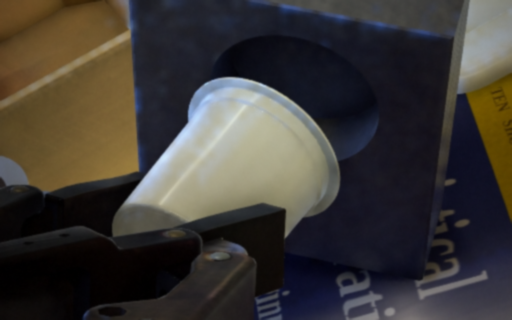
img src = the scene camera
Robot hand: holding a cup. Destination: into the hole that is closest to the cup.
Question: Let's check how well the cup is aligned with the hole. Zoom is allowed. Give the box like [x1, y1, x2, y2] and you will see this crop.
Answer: [150, 0, 450, 300]
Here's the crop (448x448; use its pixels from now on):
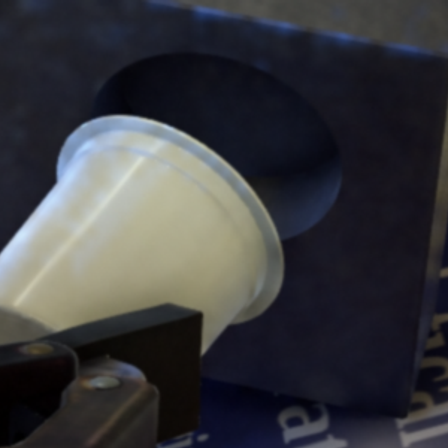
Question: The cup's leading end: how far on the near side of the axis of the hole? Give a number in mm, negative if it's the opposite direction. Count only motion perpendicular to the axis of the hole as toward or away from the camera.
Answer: 2.2
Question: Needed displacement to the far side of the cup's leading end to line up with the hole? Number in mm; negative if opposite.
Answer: 2.2
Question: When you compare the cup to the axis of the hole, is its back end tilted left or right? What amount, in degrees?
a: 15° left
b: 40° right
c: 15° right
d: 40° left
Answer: a
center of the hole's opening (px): [213, 152]
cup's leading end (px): [169, 221]
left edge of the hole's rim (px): [89, 107]
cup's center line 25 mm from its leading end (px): [97, 309]
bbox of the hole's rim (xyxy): [88, 52, 341, 245]
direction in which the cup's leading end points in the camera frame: [0.51, -0.62, 0.59]
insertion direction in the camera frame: [0.26, -0.71, 0.66]
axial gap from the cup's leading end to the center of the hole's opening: 22.1 mm
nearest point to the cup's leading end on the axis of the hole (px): [184, 235]
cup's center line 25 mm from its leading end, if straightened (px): [133, 321]
